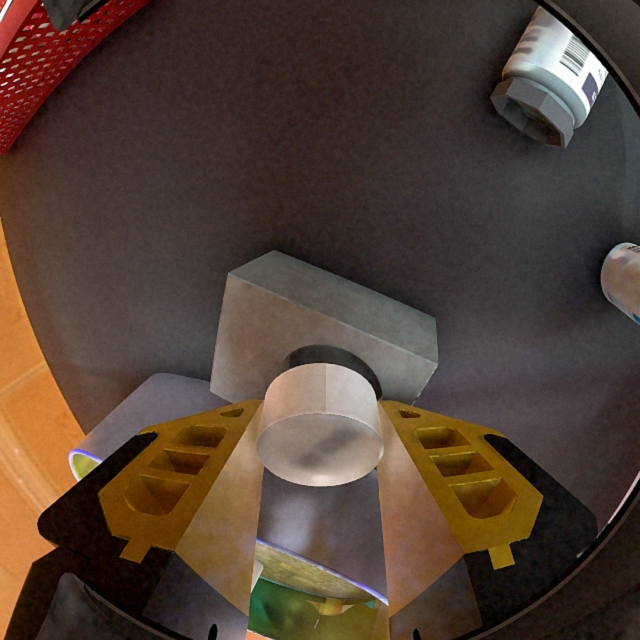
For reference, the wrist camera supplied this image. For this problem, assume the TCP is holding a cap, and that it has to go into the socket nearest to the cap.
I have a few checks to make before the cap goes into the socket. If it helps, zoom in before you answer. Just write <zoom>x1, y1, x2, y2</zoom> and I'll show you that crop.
<zoom>240, 290, 450, 500</zoom>
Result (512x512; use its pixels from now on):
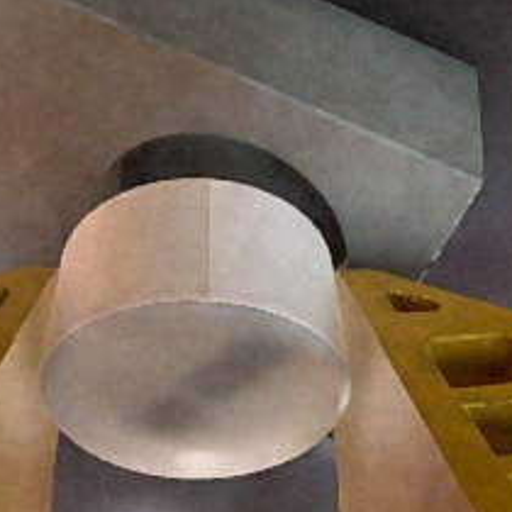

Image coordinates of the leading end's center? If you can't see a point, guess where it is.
[196, 281]

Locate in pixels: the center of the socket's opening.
[213, 252]

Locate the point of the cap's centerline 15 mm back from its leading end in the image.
[195, 374]

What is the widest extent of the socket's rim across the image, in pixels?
267 px

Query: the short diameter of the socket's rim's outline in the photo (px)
205 px

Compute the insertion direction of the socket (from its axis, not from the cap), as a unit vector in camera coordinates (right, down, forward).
[0.29, -0.39, 0.87]

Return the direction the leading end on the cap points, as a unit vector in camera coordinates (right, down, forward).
[0.01, -0.51, 0.86]

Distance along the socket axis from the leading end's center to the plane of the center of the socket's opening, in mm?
7.2 mm

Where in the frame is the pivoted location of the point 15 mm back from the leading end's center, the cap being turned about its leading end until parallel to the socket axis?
[157, 359]

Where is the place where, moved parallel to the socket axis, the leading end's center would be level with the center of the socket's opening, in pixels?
[211, 249]

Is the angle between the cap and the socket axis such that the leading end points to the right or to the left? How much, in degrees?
Left, 18°

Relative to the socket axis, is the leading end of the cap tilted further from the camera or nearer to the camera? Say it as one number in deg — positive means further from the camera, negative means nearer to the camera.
-1

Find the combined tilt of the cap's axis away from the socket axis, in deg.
18°
